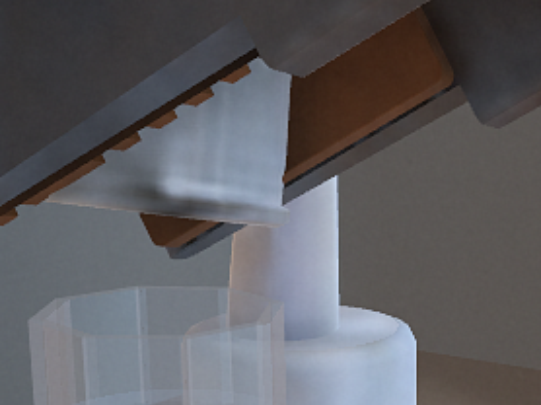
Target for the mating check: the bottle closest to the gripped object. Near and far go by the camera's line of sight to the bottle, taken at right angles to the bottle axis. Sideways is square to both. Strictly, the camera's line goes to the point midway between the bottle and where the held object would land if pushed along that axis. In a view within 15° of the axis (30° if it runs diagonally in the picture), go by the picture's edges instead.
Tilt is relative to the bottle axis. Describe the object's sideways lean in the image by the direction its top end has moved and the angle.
Right, 8°
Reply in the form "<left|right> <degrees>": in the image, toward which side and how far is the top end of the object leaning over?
right 8
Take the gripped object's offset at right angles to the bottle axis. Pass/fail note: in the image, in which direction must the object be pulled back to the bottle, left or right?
Right
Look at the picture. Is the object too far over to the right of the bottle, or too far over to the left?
left
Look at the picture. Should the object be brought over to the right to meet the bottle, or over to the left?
right
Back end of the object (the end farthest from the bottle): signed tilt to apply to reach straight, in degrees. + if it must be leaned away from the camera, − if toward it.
-9°
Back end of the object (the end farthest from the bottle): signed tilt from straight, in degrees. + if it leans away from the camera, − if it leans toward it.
9°
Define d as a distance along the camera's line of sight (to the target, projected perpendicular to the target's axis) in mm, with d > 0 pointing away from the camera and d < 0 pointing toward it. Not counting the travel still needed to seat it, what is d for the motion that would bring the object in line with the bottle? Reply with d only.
3.3
